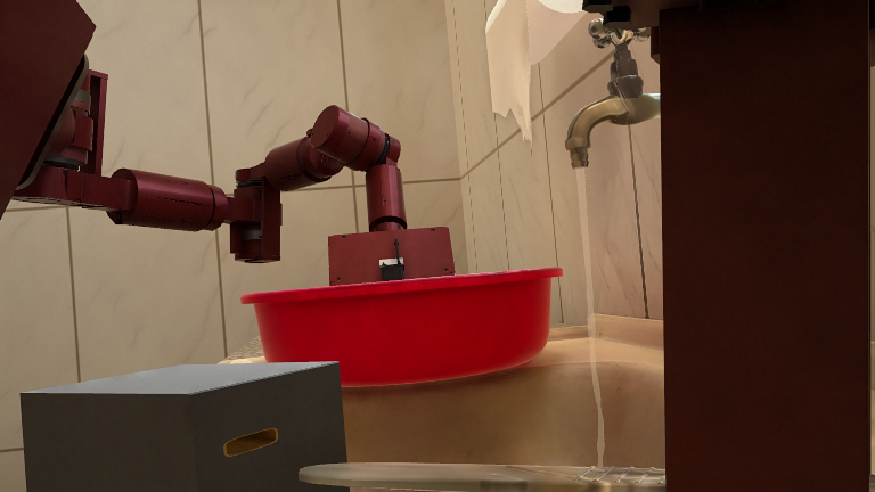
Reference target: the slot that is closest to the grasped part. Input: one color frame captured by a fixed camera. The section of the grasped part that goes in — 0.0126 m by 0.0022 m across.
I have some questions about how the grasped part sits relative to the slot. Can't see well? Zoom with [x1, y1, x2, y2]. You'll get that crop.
[130, 62, 560, 492]
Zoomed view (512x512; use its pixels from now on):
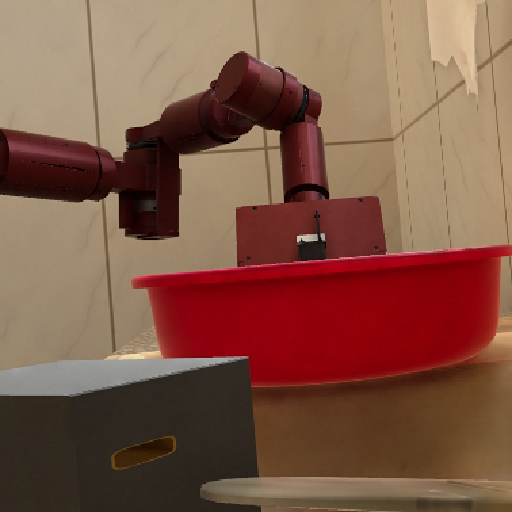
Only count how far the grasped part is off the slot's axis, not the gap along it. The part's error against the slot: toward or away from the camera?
Toward
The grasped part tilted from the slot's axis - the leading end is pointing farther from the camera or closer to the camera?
Closer
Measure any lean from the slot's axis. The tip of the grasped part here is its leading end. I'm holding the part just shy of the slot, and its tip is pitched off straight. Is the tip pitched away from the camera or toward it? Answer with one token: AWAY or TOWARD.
TOWARD
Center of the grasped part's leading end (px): (204, 488)
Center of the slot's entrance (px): (145, 452)
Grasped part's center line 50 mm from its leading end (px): (503, 498)
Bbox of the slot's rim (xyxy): [114, 437, 173, 468]
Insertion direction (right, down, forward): [-0.84, 0.09, 0.54]
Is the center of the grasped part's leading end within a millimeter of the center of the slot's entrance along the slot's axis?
No
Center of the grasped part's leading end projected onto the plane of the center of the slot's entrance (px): (134, 483)
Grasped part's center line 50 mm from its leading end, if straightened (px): (496, 510)
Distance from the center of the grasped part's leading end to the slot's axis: 5 mm
